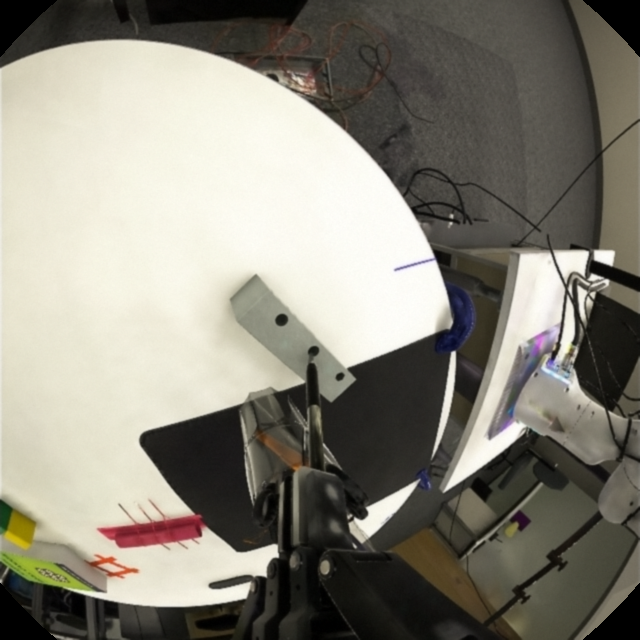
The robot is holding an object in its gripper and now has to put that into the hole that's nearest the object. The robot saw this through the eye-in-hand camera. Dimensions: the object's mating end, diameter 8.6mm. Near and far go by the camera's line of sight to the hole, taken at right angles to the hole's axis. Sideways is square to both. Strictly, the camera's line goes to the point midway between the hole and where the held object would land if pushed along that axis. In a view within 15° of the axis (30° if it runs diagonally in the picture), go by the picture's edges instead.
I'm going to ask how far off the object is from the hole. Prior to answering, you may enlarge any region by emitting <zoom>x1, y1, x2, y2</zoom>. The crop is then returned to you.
<zoom>260, 290, 360, 390</zoom>
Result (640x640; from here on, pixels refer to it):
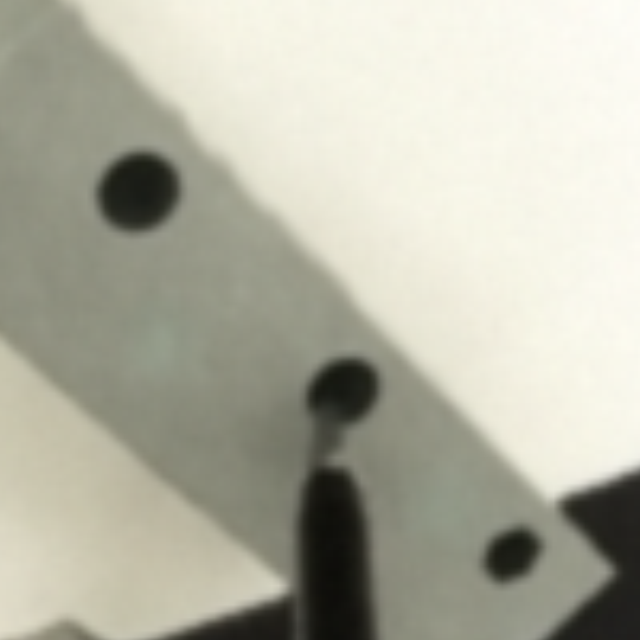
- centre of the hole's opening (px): [343, 392]
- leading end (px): [326, 406]
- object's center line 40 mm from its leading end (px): [336, 592]
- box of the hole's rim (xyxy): [306, 357, 379, 426]
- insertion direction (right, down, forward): [-0.38, -0.36, 0.85]
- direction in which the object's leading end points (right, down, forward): [-0.05, -0.40, 0.91]
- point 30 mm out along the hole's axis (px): [436, 509]
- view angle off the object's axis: 30°
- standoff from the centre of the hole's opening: 2.6 mm
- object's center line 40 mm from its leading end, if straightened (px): [456, 573]
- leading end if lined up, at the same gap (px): [350, 401]
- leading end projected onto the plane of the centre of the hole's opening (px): [319, 396]
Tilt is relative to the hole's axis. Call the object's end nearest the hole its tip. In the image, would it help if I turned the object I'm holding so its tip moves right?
No
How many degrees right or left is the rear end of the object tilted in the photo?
17° left.
